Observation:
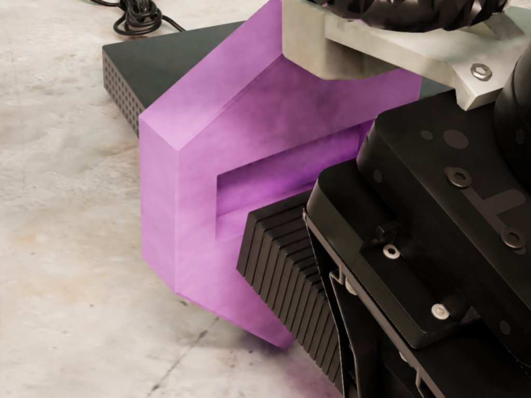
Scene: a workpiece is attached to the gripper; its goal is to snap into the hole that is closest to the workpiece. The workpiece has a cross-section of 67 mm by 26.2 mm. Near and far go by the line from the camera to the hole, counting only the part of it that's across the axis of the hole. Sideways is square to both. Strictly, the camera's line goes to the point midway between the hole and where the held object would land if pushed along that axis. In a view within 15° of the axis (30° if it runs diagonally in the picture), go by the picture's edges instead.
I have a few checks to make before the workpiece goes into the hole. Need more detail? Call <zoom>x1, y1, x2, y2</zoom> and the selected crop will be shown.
<zoom>100, 20, 420, 340</zoom>
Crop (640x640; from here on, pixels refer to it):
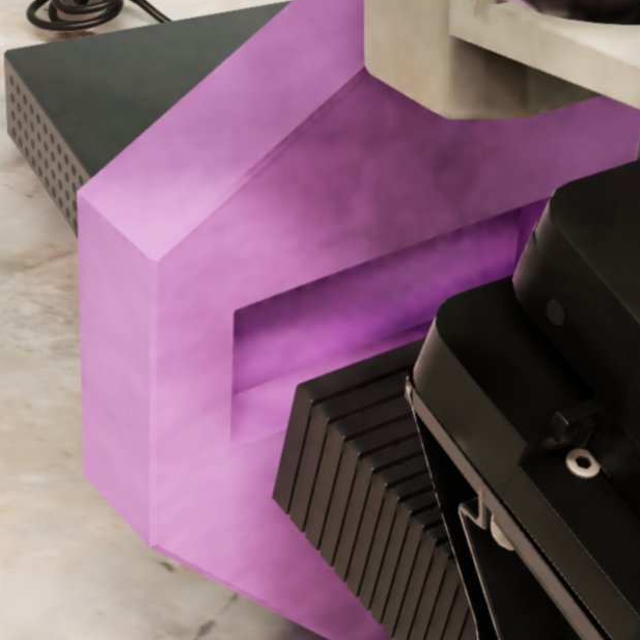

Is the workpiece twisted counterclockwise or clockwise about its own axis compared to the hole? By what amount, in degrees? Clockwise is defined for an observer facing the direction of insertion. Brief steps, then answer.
Across its leading end, its midline runs from (284, 441) to (603, 321)
Matched to the hole, that would run from (282, 447) to (605, 315)
So it's rolled about 2° clockwise
=> Clockwise, 2 deg

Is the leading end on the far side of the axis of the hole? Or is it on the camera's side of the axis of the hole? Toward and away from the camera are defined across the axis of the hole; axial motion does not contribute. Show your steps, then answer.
Leading end at (451, 378), hole at (405, 316)
Gap along the axis ≈ 16.3 mm
Pushed straight in, it lands at (392, 328)
Its miss has a component of 2.3 px towards the camera
Scale that way ≈ 3.73 px/mm
Offset = 2.3 / 3.73 = 0.6 mm
=> Camera's side

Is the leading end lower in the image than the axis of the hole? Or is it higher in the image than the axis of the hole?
Lower

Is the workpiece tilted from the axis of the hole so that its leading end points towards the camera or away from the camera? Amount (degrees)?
Towards, 7 deg

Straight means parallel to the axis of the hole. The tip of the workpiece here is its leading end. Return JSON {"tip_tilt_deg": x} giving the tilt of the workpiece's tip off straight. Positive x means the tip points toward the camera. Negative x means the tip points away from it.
{"tip_tilt_deg": 7}
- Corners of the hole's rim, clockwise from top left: (233, 308), (573, 186), (554, 322), (229, 451)
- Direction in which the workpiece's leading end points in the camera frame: [-0.57, -0.62, 0.54]
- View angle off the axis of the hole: 51 deg
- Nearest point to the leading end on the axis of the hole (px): (464, 366)
